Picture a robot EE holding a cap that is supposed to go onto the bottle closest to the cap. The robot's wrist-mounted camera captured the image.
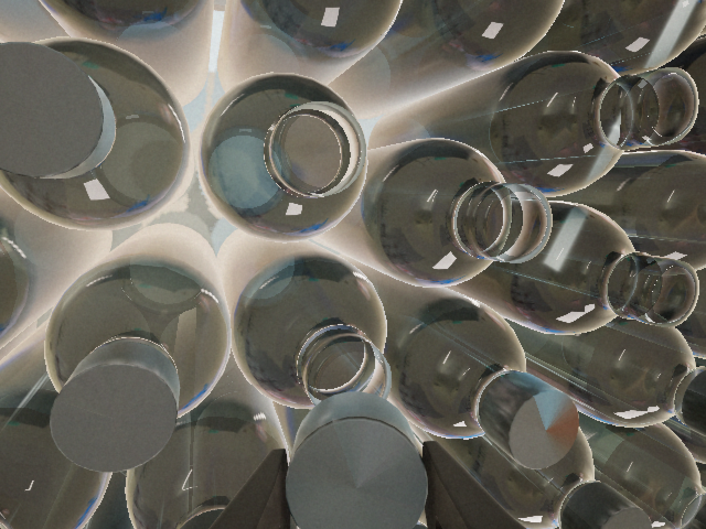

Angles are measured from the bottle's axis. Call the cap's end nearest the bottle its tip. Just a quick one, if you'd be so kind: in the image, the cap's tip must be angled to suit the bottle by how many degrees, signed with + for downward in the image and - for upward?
-6.9°
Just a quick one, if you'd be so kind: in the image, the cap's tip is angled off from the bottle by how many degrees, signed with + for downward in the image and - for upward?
+6.9°
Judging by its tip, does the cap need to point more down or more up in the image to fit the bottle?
up
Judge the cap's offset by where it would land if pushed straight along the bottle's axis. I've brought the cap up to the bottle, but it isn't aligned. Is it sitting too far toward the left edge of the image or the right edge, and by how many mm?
The left edge, 8.7 mm
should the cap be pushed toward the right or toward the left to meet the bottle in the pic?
toward the right
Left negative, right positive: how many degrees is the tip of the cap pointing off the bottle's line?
16.1°
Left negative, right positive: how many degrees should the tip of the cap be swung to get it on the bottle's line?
-16.1°
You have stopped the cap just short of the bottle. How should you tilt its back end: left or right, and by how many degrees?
Right, 16.1°
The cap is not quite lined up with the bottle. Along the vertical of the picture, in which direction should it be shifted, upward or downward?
Upward
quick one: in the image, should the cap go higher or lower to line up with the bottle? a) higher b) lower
a
